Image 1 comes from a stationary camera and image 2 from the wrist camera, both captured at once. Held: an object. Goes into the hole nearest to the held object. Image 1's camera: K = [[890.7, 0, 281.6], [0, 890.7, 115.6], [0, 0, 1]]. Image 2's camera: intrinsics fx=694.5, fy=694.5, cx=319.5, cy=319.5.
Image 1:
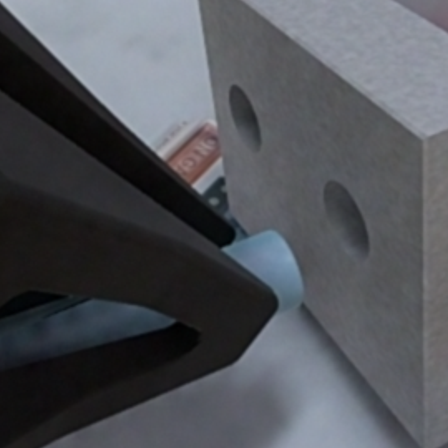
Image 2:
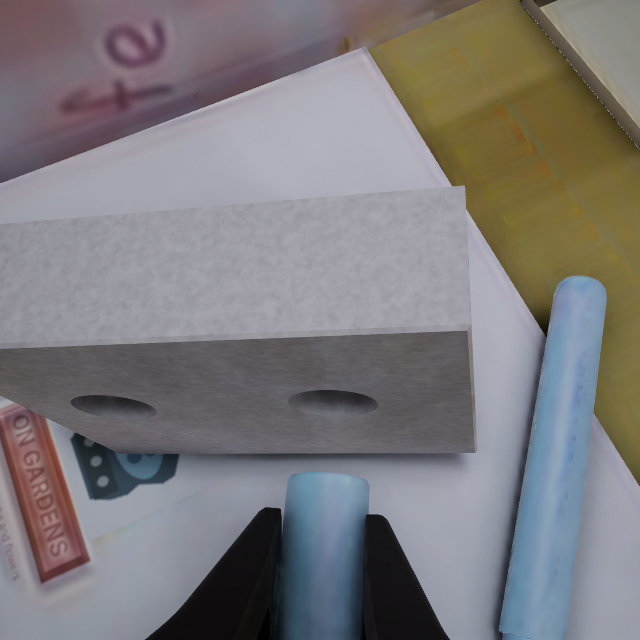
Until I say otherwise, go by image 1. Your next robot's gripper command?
Shift the object 3.2 mm toward the top of the picture and 5.1 mm nearer to the camera. Then guide it straight in.
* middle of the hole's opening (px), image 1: (345, 221)
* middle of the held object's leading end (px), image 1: (285, 267)
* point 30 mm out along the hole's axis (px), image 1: (183, 288)
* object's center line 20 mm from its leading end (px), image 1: (176, 312)
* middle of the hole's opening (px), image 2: (332, 403)
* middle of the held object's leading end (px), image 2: (328, 479)
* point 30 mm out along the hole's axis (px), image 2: (324, 599)
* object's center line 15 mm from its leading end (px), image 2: (322, 575)
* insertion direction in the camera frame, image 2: [0.05, -0.91, 0.40]
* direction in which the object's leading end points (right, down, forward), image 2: [0.06, -0.92, 0.39]
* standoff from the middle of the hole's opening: 11.3 mm
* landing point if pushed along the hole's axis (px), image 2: (331, 414)
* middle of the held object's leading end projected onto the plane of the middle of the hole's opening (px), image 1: (342, 242)
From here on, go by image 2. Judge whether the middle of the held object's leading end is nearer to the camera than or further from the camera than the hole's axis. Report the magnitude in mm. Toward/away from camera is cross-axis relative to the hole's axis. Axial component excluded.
6.0 mm further
